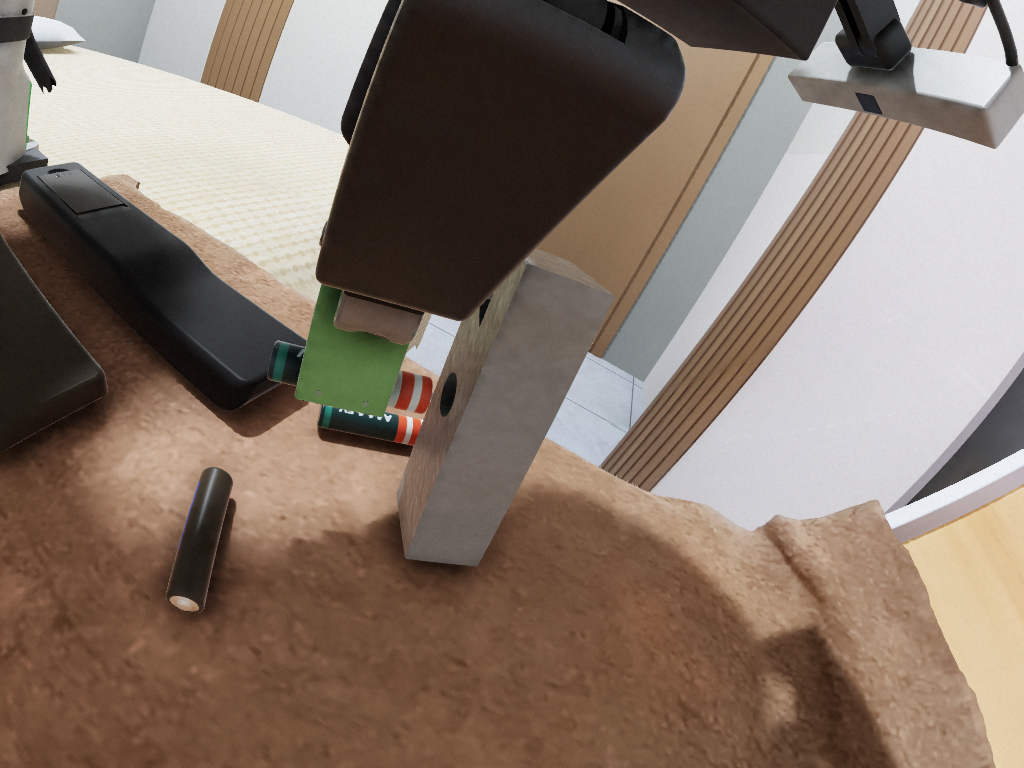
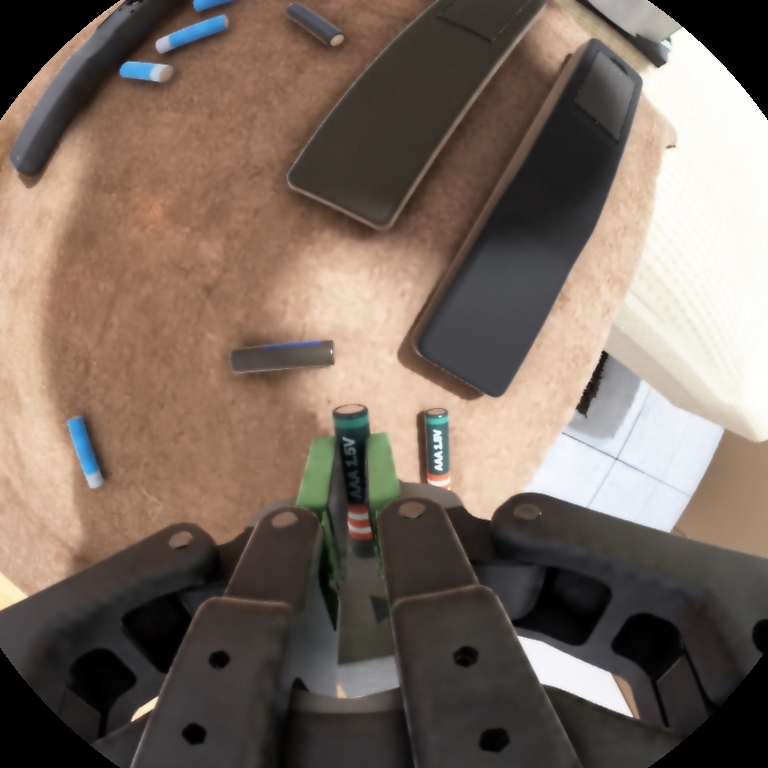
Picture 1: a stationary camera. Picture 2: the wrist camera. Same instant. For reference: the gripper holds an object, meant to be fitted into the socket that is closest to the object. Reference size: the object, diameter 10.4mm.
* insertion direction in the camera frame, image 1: [0.89, 0.23, 0.40]
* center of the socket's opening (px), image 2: (367, 545)
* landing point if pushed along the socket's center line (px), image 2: (366, 542)
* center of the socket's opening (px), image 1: (448, 394)
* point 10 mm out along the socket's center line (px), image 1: (413, 386)
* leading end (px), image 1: (430, 396)
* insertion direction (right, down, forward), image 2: [0.08, 0.97, 0.24]
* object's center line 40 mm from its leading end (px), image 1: (286, 363)
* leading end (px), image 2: (365, 532)
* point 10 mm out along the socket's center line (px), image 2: (364, 523)
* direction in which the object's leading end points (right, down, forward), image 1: [0.89, 0.22, 0.40]
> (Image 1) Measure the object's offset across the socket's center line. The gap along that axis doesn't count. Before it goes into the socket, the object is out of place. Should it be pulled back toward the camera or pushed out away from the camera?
Pulled back
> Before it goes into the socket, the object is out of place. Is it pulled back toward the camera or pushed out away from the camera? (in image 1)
Pushed out
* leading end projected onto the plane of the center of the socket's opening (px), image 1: (445, 400)
